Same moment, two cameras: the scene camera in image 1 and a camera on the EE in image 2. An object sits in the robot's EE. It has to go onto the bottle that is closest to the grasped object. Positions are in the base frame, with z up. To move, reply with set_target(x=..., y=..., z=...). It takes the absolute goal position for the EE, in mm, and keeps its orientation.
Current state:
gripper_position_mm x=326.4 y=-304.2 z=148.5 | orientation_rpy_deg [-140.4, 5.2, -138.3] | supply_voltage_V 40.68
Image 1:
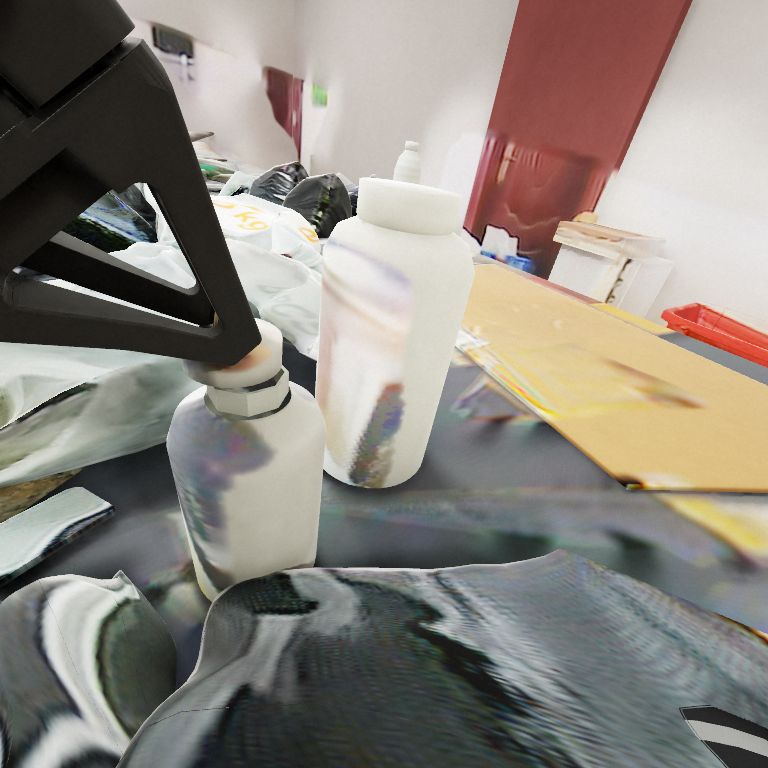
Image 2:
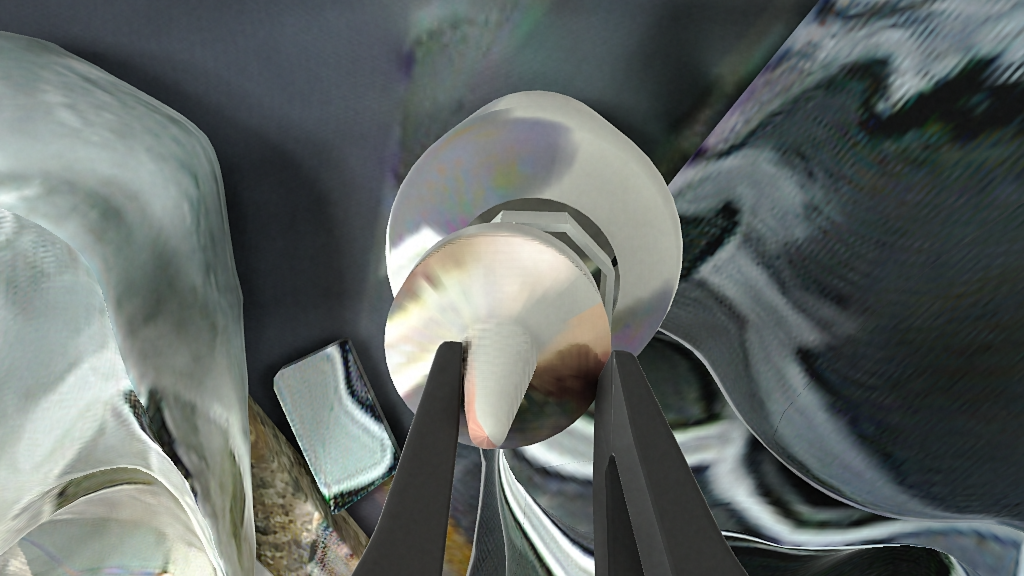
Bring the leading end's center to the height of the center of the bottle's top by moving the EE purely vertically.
set_target(x=326.4, y=-304.2, z=146.7)
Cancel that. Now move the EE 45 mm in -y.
set_target(x=326.4, y=-349.2, z=148.5)
